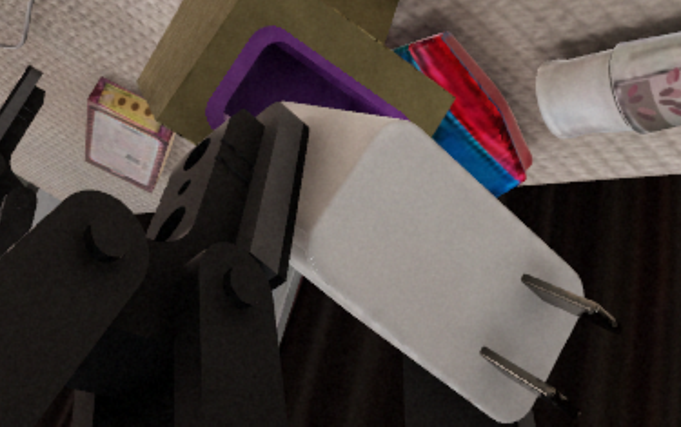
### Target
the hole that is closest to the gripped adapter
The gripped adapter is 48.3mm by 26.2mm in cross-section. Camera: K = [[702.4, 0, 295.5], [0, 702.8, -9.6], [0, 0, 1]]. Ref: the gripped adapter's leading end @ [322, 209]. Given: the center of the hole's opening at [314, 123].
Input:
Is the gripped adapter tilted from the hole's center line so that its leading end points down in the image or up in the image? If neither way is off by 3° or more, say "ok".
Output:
down

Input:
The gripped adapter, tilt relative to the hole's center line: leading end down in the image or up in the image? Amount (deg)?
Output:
down, 8°

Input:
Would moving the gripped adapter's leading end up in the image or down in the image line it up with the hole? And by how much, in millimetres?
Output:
up, 6 mm

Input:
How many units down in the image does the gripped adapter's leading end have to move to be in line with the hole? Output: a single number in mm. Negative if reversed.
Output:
-6

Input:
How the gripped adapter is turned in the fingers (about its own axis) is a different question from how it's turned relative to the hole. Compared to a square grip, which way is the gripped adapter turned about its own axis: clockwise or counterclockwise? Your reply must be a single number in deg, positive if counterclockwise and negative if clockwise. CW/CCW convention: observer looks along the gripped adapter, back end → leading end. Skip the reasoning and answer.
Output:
0

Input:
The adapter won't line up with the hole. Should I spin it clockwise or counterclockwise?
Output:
Spin it 7° counterclockwise.

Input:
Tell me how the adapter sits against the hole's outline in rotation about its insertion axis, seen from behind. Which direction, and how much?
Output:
Clockwise, 7 degrees

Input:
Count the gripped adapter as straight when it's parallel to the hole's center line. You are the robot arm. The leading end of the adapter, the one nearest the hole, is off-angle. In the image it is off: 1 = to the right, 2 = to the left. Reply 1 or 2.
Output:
2

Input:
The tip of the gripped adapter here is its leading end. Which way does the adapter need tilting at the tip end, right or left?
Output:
Right

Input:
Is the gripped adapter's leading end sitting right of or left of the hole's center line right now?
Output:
left

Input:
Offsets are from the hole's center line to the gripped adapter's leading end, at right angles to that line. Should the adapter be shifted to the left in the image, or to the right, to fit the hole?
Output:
It should be shifted to the right.

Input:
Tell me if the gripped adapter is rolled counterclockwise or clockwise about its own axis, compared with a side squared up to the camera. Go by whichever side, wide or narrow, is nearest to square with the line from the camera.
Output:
clockwise

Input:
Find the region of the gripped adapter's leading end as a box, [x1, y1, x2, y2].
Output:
[201, 90, 430, 325]

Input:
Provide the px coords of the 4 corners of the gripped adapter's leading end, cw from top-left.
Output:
[278, 90], [430, 223], [366, 325], [201, 192]

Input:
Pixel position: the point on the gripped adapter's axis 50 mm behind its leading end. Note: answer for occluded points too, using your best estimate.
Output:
[461, 275]

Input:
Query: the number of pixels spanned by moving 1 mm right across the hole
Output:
3.3

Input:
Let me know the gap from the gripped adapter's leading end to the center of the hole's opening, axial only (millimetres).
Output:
49 mm

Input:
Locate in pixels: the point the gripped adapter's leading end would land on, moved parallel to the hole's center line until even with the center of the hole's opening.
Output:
[263, 148]
